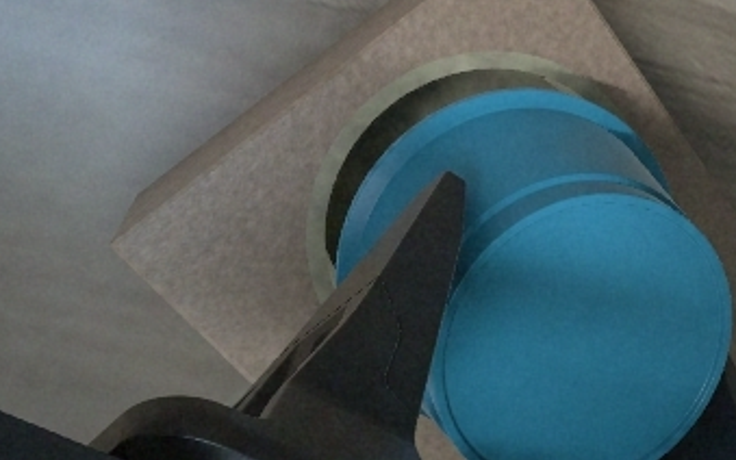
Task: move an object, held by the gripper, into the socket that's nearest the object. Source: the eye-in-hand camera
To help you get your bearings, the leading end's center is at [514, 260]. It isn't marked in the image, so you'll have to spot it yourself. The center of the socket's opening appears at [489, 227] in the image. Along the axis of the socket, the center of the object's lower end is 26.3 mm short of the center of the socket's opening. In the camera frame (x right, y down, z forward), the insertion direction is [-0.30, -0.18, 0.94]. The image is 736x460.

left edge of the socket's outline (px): [324, 243]
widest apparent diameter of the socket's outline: 323 px
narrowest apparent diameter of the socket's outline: 296 px
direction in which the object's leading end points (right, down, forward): [-0.33, -0.19, 0.92]
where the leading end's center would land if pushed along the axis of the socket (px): [485, 223]
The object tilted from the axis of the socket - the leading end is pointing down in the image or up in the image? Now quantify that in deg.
1° up
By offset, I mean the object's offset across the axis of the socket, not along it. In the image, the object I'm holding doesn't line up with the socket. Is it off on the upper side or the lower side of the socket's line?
upper
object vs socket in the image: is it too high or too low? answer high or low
high
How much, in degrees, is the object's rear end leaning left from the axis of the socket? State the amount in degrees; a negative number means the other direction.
-2
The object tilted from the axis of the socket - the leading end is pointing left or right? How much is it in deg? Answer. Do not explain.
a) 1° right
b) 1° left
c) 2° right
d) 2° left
d
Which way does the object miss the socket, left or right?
left
